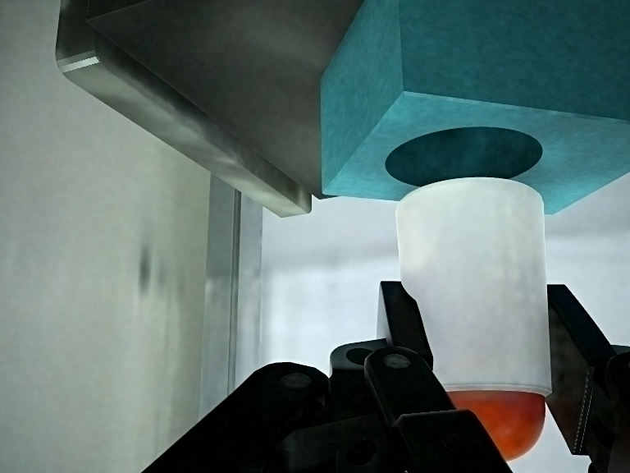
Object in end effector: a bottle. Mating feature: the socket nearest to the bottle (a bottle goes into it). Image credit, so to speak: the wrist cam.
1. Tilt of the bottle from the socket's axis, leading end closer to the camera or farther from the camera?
Farther

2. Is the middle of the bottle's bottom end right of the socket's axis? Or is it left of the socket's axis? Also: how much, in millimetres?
Right, 0.5 mm

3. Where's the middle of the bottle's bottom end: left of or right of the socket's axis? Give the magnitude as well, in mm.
Right, 0.5 mm

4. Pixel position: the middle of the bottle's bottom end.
[467, 203]

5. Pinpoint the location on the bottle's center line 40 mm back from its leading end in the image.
[477, 372]

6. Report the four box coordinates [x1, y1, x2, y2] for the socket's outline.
[385, 126, 542, 188]

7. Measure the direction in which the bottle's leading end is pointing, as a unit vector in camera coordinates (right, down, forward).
[0.02, -0.94, 0.33]

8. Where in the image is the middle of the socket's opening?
[462, 161]

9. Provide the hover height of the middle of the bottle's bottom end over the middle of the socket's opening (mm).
10.9 mm

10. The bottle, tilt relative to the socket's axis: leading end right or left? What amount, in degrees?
Right, 1.0°
